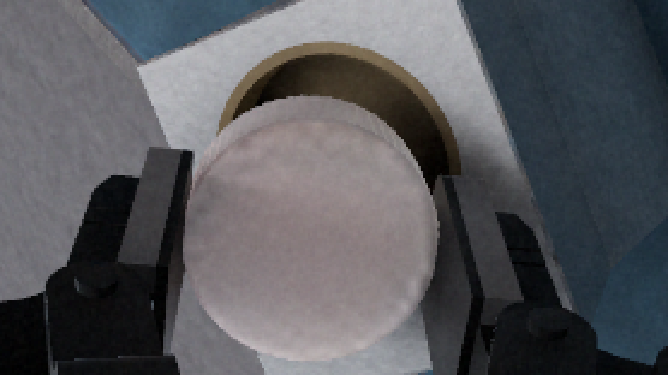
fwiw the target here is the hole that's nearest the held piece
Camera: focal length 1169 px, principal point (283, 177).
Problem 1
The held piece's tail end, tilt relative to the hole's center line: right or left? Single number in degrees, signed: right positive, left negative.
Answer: 22.8

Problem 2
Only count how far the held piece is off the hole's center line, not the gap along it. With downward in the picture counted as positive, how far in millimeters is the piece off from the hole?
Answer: +4 mm

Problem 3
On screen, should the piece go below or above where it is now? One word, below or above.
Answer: above

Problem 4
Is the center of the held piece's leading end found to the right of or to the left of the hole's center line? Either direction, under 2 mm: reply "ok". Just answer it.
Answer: ok
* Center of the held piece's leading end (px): (307, 211)
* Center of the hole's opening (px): (333, 171)
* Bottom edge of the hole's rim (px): (332, 280)
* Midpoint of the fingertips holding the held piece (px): (309, 233)
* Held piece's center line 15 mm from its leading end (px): (310, 241)
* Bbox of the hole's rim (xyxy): [225, 54, 449, 282]
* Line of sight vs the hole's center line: 26.4°
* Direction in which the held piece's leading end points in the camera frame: [-0.01, -0.27, 0.96]
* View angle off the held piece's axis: 17.7°
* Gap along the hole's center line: 9 mm
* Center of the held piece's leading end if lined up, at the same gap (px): (314, 187)
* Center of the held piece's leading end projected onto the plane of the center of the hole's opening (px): (327, 194)
